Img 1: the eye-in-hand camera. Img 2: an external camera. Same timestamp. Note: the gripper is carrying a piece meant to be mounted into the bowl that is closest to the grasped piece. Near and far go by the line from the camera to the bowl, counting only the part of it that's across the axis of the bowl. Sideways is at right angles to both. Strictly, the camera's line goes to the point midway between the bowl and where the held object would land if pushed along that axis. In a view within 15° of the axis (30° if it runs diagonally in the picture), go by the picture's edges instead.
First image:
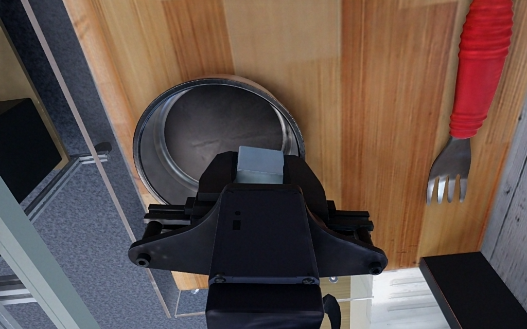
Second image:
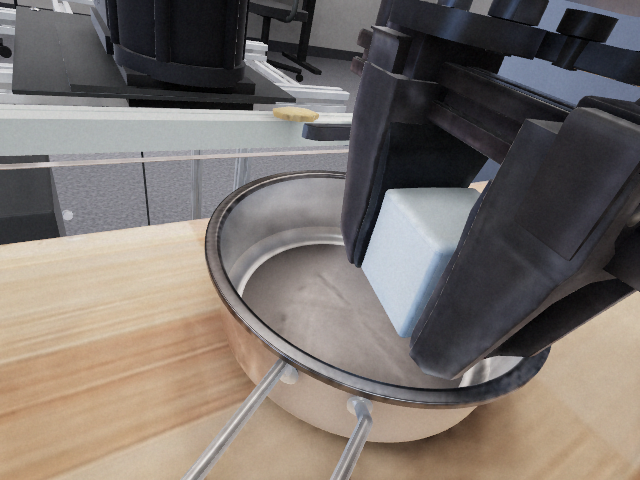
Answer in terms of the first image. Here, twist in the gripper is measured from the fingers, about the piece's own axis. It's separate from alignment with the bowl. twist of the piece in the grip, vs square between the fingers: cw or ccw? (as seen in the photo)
cw

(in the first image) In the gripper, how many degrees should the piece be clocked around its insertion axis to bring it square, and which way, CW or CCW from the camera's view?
5° CCW

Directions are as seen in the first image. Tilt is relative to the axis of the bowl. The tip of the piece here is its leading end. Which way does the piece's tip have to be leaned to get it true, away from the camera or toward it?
Away

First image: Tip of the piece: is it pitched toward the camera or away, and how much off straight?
Toward, 2°

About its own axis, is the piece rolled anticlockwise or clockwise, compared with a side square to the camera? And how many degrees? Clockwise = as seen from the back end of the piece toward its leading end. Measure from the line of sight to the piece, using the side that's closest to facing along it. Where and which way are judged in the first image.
7° clockwise

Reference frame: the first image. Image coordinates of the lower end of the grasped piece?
[258, 166]

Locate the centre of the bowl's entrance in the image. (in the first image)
[219, 162]

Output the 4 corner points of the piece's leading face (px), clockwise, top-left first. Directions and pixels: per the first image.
[239, 144], [283, 150], [275, 186], [235, 181]

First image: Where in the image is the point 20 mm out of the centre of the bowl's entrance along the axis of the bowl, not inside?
[216, 183]

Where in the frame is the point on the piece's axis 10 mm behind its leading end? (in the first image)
[258, 177]

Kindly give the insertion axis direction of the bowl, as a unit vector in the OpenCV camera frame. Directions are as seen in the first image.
[-0.02, -0.53, 0.85]

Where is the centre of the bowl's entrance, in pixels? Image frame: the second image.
[379, 246]

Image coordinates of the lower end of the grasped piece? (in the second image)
[423, 294]

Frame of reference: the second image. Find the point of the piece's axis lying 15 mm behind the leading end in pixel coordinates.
[445, 245]

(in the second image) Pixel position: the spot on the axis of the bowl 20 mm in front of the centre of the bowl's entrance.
[402, 184]

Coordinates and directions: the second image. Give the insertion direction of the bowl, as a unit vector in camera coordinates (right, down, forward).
[-0.21, 0.80, 0.56]

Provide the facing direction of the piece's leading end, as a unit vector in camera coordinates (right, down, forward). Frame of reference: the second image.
[-0.17, 0.80, 0.57]

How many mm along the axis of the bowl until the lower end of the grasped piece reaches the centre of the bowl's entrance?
2 mm

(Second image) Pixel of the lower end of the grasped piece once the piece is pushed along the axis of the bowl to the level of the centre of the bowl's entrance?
[420, 301]

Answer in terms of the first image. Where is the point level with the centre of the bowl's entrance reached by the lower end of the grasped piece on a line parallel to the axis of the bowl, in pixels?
[258, 164]

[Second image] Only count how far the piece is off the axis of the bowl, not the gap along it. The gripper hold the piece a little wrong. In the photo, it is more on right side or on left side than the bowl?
Right side

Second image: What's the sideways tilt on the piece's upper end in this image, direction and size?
Left, 2°

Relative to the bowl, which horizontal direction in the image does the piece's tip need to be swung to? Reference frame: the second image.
Left
